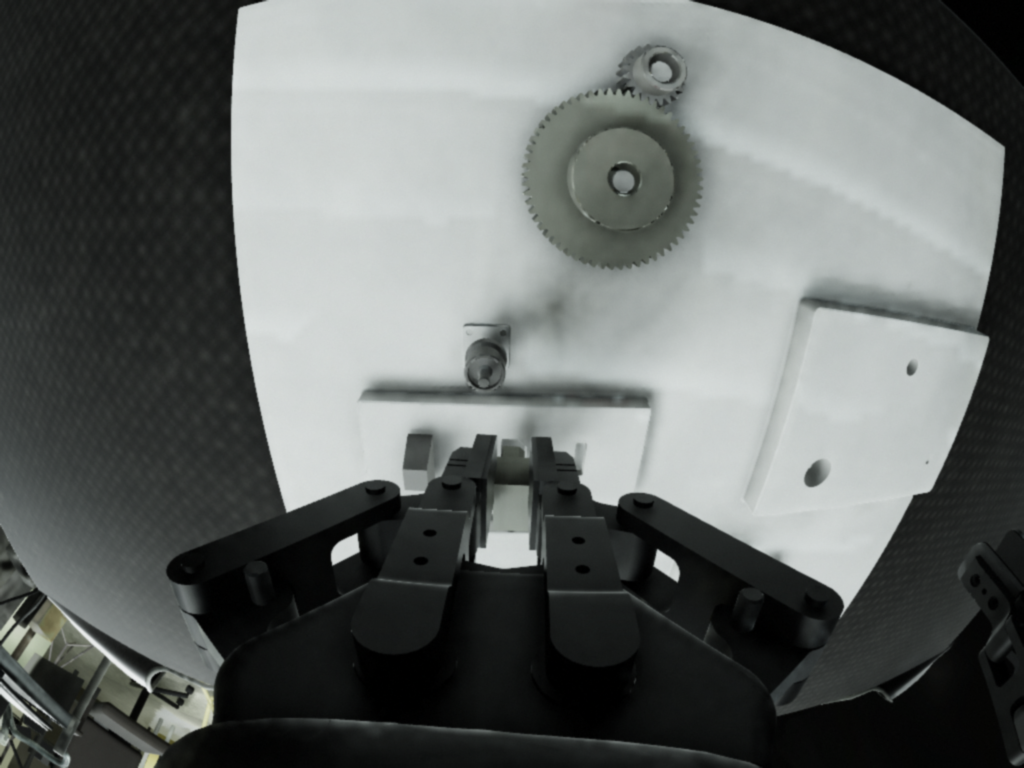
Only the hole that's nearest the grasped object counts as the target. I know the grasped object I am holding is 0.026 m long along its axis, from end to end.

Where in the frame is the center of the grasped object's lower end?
(513, 464)

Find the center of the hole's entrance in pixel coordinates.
(513, 459)

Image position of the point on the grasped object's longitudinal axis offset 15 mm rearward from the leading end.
(512, 488)

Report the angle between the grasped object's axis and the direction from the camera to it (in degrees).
36

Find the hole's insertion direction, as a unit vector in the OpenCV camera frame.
[-0.02, -0.42, 0.91]

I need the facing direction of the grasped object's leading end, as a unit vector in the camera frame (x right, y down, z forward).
[0.04, -0.44, 0.90]

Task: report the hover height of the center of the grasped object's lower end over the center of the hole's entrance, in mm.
8.5

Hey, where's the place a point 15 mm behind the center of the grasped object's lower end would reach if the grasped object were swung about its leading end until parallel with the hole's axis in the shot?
(514, 487)

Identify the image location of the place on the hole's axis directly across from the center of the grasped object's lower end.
(514, 471)

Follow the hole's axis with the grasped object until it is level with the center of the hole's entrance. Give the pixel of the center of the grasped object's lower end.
(513, 452)

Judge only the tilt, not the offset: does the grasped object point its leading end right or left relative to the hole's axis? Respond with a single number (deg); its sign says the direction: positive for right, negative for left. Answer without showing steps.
3

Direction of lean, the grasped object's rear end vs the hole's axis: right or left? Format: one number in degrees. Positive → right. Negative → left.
-3

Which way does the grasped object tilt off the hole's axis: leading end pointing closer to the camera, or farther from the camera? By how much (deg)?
2 deg closer

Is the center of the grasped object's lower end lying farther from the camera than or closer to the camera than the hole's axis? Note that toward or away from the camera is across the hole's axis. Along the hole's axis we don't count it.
closer

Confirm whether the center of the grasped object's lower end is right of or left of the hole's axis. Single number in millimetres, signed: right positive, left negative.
0.0
